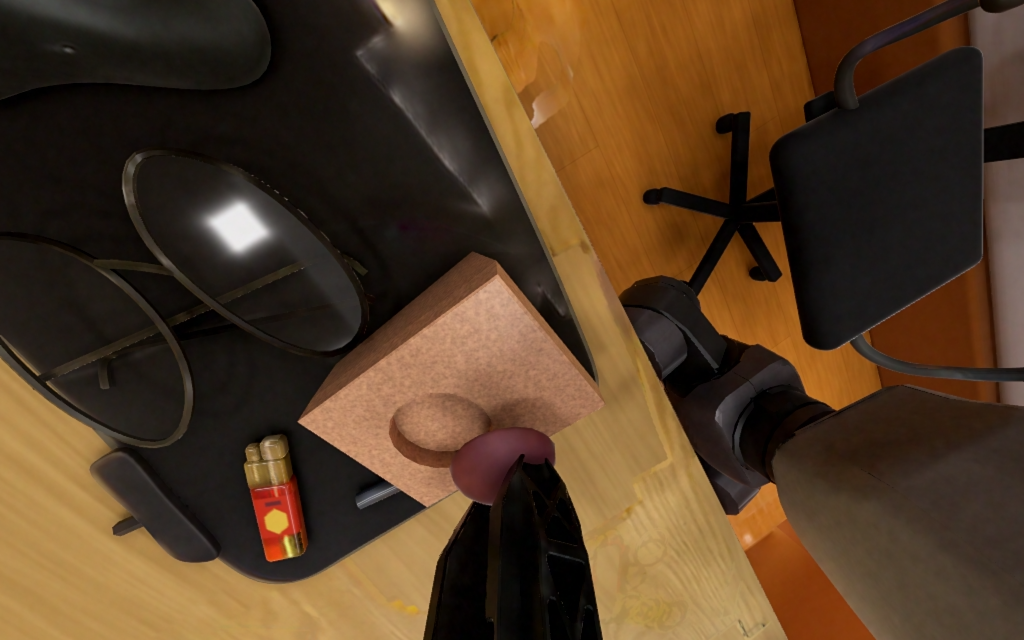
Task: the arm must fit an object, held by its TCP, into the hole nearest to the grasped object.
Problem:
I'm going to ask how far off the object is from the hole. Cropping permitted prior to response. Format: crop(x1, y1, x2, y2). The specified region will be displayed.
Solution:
crop(300, 260, 650, 610)
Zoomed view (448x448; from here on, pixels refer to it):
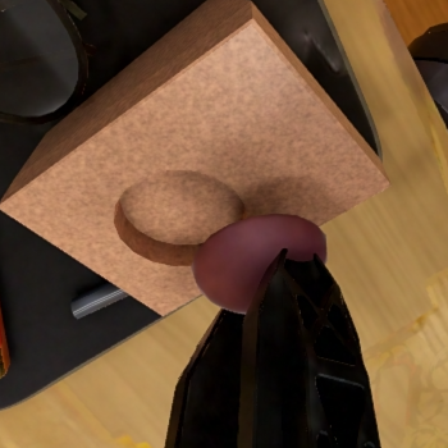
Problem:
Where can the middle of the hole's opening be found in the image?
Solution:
(181, 221)
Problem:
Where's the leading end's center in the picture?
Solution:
(259, 249)
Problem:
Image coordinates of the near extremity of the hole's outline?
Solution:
(181, 169)
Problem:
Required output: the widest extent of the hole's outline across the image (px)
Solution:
133
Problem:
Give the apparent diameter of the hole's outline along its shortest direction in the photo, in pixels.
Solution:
95
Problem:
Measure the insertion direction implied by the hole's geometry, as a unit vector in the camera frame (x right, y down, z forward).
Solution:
[-0.07, -0.48, 0.88]
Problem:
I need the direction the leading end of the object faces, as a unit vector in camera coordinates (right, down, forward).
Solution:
[-0.20, -0.65, 0.73]
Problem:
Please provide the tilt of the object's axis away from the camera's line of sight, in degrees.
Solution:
63
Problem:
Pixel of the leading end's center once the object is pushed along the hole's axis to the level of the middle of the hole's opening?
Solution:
(256, 200)
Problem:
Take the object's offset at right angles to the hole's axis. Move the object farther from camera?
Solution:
Yes
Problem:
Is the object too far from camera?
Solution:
No
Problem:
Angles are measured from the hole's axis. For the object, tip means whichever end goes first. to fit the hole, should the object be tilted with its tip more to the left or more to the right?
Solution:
right
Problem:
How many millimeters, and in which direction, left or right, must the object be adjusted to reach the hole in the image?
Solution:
24.7 mm, left
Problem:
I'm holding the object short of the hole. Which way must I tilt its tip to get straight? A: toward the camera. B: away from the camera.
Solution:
B
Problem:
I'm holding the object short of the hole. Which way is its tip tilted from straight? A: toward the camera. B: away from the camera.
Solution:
A
